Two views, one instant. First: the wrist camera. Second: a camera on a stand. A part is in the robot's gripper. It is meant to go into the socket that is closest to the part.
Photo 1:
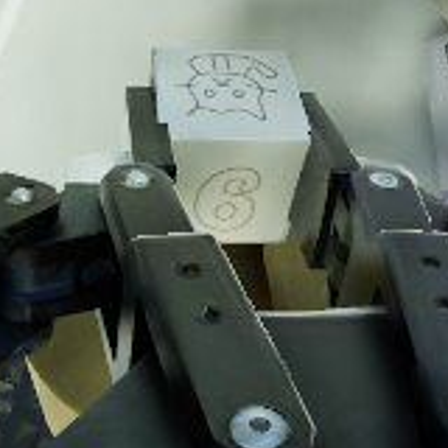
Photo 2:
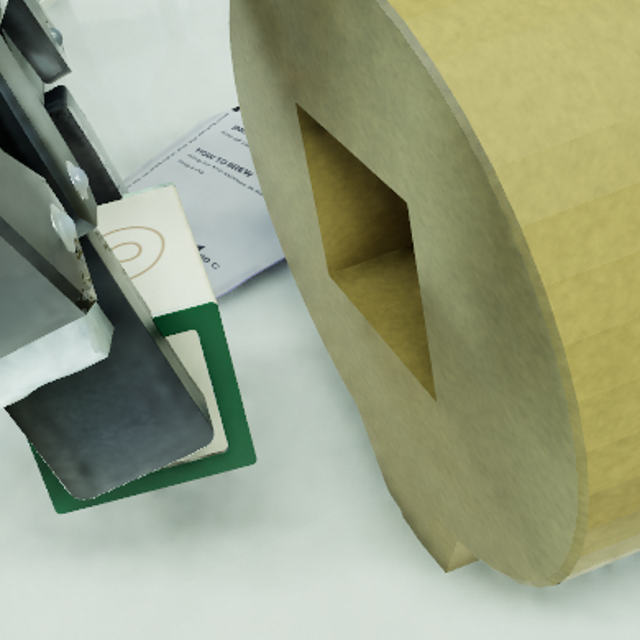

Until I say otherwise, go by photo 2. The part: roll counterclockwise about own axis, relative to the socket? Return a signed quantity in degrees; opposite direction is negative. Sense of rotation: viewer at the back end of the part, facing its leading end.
-2
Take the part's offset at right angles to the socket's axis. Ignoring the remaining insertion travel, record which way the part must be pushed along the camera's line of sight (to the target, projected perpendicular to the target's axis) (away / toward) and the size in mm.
Toward, 2.9 mm
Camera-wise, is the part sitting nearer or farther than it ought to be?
farther
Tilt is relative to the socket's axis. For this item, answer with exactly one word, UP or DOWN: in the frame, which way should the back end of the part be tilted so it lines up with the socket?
DOWN
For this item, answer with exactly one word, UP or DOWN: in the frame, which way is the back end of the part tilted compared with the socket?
UP
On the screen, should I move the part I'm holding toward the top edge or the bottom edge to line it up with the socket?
top
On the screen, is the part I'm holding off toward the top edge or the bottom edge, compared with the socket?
bottom
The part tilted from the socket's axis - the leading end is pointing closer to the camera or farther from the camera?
Closer
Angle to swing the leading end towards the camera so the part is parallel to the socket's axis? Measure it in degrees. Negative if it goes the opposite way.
-6
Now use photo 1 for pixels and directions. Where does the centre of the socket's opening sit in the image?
x=209, y=271
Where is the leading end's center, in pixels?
x=210, y=194
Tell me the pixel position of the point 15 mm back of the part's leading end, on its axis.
x=219, y=144
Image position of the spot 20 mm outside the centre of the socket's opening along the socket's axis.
x=208, y=217
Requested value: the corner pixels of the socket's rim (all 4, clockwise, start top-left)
x=137, y=228, x=266, y=214, x=289, y=319, x=144, y=335
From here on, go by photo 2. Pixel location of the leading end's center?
x=214, y=315
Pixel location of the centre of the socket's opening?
x=362, y=244
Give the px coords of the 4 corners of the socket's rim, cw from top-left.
x=294, y=101, x=407, y=203, x=437, y=403, x=328, y=275
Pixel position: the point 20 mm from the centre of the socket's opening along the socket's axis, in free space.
x=235, y=291
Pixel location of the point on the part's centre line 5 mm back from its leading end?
x=181, y=324
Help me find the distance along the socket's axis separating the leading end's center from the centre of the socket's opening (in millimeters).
23.8
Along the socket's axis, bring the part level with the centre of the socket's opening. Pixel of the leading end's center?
x=362, y=260
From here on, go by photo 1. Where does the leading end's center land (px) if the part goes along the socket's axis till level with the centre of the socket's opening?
x=211, y=260
